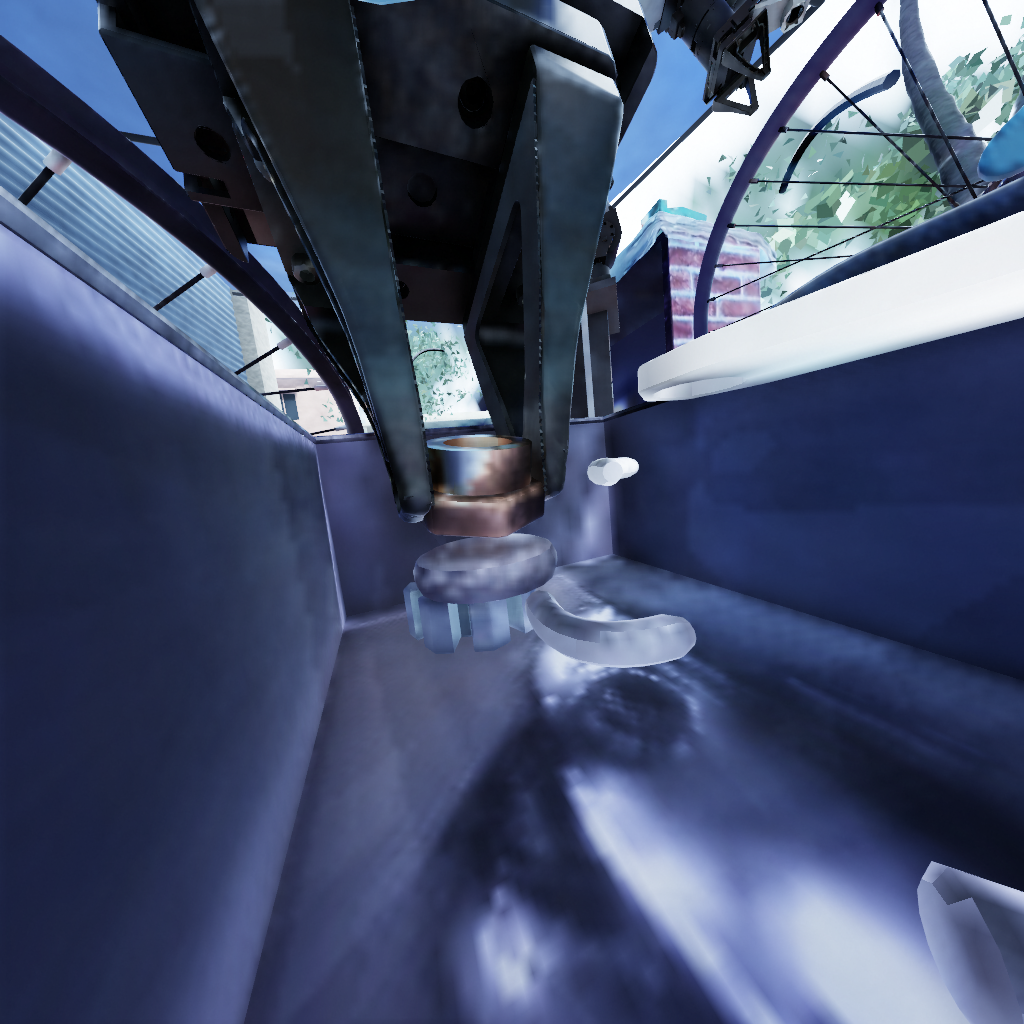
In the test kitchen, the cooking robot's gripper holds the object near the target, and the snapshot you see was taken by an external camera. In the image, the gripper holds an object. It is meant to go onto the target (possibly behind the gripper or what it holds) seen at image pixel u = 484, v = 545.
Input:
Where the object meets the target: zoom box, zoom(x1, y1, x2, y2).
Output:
zoom(370, 420, 610, 660)
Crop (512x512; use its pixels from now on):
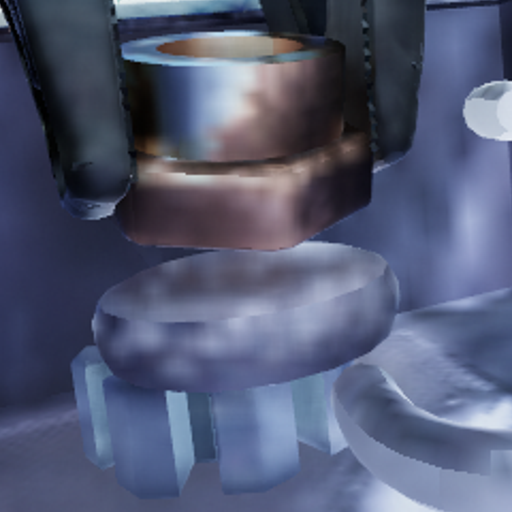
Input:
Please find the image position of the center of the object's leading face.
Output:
(236, 202)
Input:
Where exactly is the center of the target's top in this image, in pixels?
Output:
(245, 267)
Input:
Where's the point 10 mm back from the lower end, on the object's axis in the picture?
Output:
(232, 107)
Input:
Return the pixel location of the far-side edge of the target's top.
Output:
(241, 242)
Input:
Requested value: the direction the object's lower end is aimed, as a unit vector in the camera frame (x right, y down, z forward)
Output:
[0.00, 0.93, 0.36]
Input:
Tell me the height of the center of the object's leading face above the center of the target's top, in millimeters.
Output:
7
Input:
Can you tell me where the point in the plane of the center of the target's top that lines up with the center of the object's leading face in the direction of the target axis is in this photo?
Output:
(244, 268)
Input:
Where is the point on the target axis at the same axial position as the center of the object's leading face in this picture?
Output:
(237, 201)
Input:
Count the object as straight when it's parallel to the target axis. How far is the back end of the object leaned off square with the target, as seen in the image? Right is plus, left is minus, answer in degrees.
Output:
4°
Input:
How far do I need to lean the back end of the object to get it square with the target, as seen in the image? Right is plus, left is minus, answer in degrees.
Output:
-4°
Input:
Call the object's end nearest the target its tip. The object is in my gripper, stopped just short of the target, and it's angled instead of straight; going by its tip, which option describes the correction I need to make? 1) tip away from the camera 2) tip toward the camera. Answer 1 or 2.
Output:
2
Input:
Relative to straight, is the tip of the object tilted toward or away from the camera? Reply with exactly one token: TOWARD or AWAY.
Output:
AWAY
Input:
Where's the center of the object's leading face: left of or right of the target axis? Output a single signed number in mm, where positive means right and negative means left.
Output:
0
